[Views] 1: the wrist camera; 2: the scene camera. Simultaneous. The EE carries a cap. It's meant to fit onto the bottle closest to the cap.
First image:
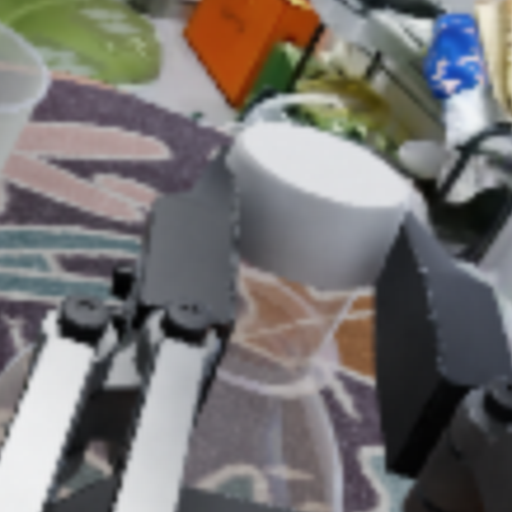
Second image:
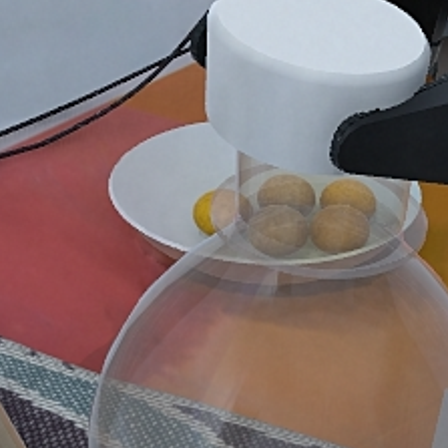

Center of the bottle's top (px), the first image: (252, 316)
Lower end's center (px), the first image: (295, 239)
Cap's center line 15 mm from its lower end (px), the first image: (324, 165)
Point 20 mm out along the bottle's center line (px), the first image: (300, 230)
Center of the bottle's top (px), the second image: (322, 204)
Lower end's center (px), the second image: (312, 115)
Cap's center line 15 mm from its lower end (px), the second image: (323, 24)
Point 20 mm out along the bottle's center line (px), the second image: (332, 93)
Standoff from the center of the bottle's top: 16 mm
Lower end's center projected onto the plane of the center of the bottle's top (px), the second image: (305, 207)
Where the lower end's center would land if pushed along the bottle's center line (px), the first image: (256, 309)

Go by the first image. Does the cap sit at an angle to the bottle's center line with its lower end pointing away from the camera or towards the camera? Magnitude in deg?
Towards, 1 deg

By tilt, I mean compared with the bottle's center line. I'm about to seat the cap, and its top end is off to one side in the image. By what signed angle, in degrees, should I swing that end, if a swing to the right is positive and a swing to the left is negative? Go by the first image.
7°

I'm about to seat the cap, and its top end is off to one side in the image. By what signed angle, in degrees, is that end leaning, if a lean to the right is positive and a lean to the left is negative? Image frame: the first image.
-7°

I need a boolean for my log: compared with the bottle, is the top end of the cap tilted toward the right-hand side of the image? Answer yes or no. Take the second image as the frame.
yes
